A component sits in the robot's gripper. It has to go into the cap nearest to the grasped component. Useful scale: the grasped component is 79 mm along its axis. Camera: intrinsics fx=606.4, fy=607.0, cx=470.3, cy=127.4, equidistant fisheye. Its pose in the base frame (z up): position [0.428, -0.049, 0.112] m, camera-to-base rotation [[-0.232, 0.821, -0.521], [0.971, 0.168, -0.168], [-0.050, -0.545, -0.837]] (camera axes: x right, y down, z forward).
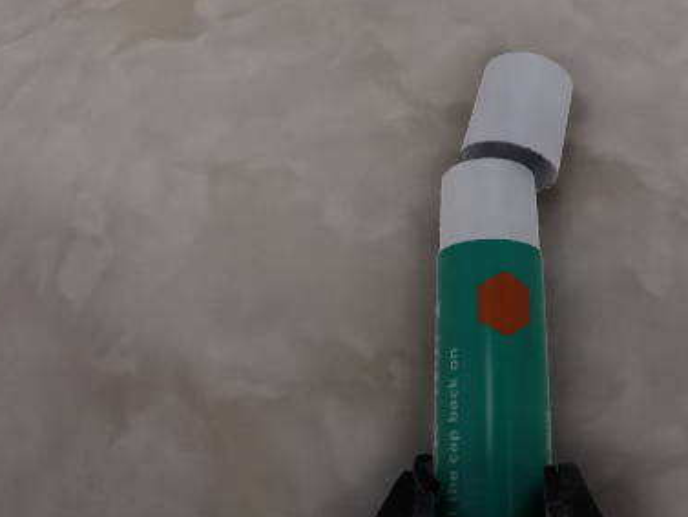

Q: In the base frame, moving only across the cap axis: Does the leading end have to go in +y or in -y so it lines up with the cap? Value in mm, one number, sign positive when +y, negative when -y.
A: 3.2
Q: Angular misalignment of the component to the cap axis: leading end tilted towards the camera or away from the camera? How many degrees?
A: away, 1 degree
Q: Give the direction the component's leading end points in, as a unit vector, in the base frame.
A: [-0.97, -0.24, 0.01]
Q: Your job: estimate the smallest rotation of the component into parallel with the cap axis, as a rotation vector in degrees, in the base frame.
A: [0, 0, -14]
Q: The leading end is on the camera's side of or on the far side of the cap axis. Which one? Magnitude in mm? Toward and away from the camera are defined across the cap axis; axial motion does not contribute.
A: far side, 0.5 mm
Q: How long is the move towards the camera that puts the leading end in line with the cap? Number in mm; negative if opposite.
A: 0.5
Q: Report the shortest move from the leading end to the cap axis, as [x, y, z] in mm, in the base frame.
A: [0.0, 3.2, 0.1]
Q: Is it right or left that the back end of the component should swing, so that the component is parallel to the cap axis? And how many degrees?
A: left, 14 degrees
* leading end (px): (488, 180)
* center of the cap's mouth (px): (508, 168)
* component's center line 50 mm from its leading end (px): (492, 449)
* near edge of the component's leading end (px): (492, 157)
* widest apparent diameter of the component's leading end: 93 px
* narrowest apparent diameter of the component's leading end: 43 px
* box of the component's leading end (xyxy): [441, 157, 534, 200]
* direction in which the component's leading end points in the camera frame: [0.00, -0.84, 0.54]
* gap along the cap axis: 3.3 mm
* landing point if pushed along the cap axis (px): (491, 165)
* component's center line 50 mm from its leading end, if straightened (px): (420, 441)
